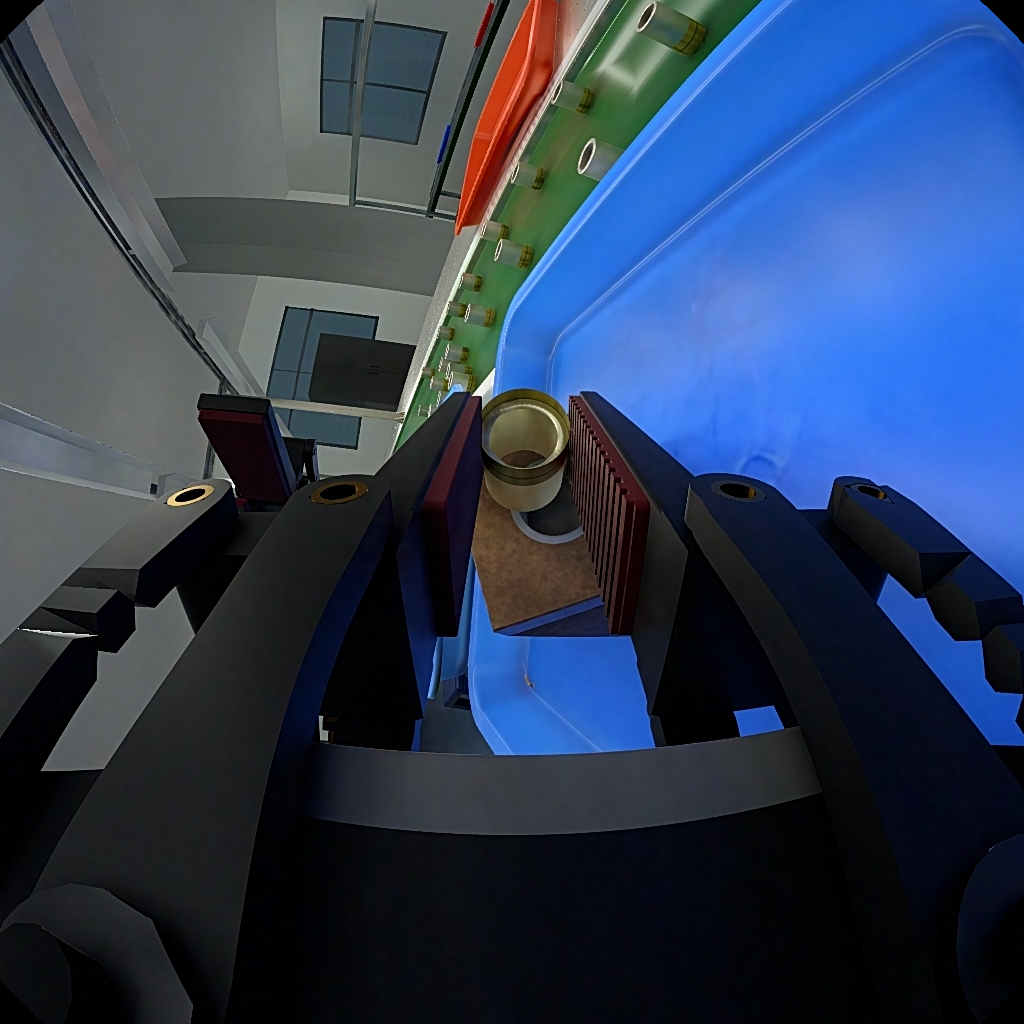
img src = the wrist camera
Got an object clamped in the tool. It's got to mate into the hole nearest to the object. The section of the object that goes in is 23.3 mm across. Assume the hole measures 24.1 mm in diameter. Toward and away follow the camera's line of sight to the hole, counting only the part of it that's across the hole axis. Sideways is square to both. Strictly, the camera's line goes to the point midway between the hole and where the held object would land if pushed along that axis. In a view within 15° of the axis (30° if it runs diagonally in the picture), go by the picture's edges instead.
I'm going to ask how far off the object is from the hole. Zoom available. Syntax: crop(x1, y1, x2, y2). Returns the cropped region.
crop(420, 400, 630, 610)
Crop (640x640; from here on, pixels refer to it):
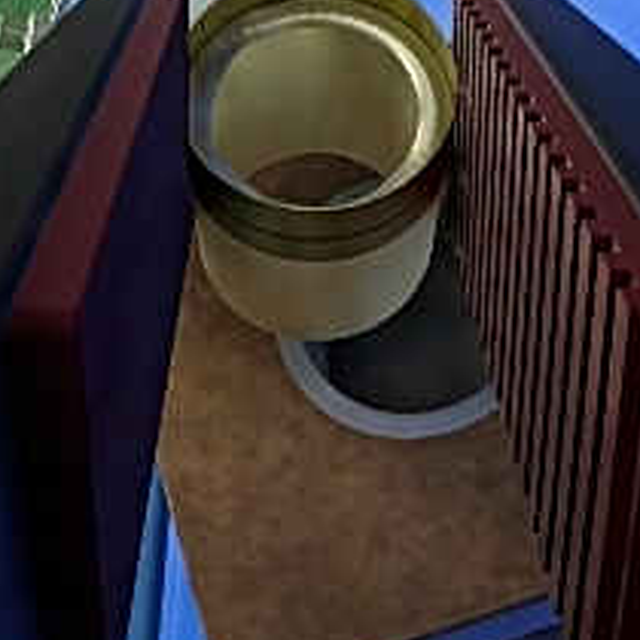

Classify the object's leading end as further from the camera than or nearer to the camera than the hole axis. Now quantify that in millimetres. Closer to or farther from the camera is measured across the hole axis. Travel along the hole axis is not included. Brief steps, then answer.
Leading end at (315, 231), hole at (412, 298)
Gap along the axis ≈ 6.5 mm
Pushed straight in, it lands at (330, 255)
Its miss has a component of 77.5 px further from the camera
Scale that way ≈ 8.96 px/mm
Offset = 77.5 / 8.96 = 8.6 mm
So: 8.6 mm further

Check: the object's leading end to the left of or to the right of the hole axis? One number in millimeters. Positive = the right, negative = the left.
-5.3

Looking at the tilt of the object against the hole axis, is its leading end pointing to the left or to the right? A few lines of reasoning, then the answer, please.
Leading end at (315, 231)
30 mm back along its center line: (315, 81)
If it were straight, that would be at (231, 91)
The difference has a component of 78.5 px to the right
At about 12.35 px/mm, that's 78.5 / 12.35 = 6.4 mm
Its back end leans asin(6.4 / 30) = 12° that way, so its leading end points to the left
So: left

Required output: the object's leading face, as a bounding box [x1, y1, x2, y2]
[198, 128, 432, 342]

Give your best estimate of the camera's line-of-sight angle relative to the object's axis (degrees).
24

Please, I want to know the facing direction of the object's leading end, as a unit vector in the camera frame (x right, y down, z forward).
[0.02, 0.34, 0.94]

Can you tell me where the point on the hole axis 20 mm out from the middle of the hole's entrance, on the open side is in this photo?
(374, 222)

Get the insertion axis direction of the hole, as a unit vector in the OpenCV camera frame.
[0.25, 0.31, 0.92]
